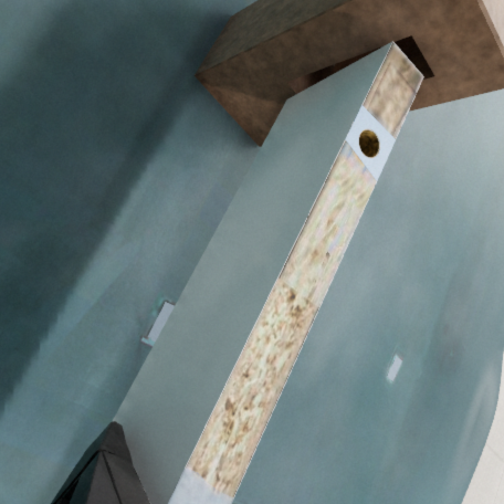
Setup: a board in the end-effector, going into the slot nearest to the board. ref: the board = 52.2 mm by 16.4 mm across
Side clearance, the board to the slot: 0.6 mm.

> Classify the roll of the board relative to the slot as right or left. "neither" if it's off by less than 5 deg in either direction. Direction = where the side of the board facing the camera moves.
Left
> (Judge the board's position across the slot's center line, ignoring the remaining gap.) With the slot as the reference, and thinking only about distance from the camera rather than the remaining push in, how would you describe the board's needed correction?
Further from the camera
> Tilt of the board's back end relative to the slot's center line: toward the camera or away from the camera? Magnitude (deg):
Away, 1 deg
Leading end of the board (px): (347, 89)
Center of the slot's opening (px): (353, 79)
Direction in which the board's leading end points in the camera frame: [0.46, -0.85, 0.26]
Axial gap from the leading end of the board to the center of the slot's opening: 6.9 mm
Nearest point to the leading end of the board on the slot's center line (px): (346, 93)
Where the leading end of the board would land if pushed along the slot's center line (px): (354, 75)
